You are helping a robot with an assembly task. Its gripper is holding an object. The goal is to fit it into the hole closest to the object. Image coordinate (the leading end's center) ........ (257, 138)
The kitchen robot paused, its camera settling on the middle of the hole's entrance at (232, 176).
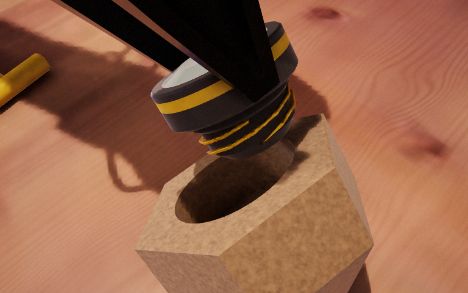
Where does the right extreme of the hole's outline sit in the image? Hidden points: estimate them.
(291, 142)

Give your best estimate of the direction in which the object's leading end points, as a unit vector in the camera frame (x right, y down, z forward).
[0.46, 0.82, 0.35]

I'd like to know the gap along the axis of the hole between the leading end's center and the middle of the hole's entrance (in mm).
9

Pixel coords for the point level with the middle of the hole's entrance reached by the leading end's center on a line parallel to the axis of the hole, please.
(268, 156)

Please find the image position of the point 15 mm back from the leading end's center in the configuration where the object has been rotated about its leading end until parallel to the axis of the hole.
(238, 105)

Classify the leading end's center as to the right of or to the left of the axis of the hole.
right

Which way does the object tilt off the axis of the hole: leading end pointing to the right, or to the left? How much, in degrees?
1° left
